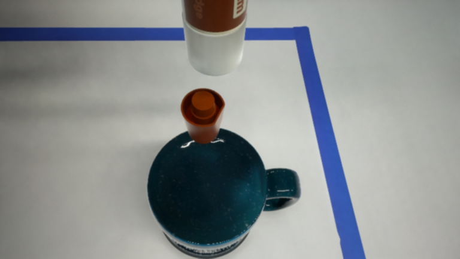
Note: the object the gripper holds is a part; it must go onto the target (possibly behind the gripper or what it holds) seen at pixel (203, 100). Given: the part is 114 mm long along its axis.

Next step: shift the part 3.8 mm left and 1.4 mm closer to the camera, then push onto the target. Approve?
Not yet. Tilt the part's top 3° closer to the camera, pivoting on its lower end. Then make that move, and slide it straight on.

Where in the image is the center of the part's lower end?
(214, 54)

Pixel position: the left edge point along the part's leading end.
(187, 54)

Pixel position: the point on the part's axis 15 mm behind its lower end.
(214, 16)

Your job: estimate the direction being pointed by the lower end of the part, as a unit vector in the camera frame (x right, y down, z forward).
[-0.05, 0.48, 0.88]

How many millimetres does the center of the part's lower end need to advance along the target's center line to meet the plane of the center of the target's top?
26.1 mm

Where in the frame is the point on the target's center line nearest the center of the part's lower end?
(202, 57)

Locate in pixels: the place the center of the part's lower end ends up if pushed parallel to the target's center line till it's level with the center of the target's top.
(212, 97)
